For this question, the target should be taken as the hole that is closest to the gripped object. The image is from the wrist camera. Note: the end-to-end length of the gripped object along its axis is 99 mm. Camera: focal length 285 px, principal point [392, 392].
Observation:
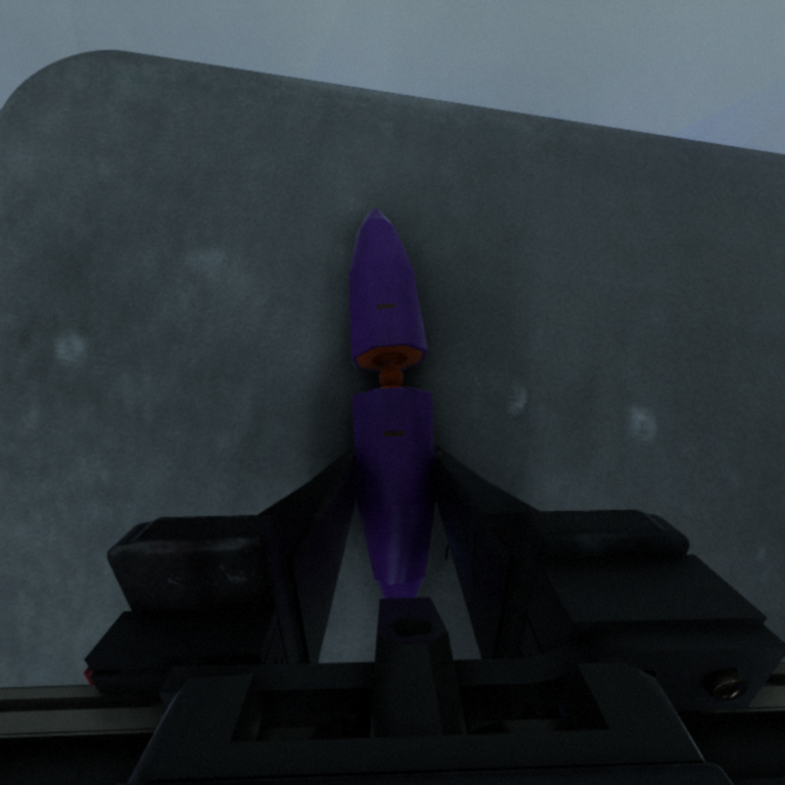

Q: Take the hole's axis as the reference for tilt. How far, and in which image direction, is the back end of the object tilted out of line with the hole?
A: 3° to the left
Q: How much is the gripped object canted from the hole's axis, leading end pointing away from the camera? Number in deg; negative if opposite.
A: +1
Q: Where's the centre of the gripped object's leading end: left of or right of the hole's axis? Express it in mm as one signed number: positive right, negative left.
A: 0.0
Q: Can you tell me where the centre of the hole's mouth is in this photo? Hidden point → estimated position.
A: [389, 359]
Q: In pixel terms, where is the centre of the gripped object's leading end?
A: [390, 366]
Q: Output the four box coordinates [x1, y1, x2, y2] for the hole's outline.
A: [372, 352, 407, 365]
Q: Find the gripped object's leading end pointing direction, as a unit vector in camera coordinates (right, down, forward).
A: [-0.04, -0.97, 0.25]
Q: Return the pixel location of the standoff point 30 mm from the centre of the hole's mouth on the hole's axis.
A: [396, 423]
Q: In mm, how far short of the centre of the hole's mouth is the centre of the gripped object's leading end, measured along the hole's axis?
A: 3.4 mm
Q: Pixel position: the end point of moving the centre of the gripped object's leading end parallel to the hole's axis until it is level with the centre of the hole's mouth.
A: [389, 359]
